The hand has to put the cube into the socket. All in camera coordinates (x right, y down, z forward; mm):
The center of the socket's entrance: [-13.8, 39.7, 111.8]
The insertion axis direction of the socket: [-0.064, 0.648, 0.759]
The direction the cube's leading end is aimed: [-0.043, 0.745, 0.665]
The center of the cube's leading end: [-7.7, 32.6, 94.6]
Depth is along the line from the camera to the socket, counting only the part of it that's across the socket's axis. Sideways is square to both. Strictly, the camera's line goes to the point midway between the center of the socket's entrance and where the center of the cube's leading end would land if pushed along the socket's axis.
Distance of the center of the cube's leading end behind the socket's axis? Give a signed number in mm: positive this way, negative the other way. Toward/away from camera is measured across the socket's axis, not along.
-6.3
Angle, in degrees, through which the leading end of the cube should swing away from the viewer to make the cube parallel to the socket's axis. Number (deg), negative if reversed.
8
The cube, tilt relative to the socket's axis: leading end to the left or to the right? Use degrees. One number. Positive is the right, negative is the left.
0
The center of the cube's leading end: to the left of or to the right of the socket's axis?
Right
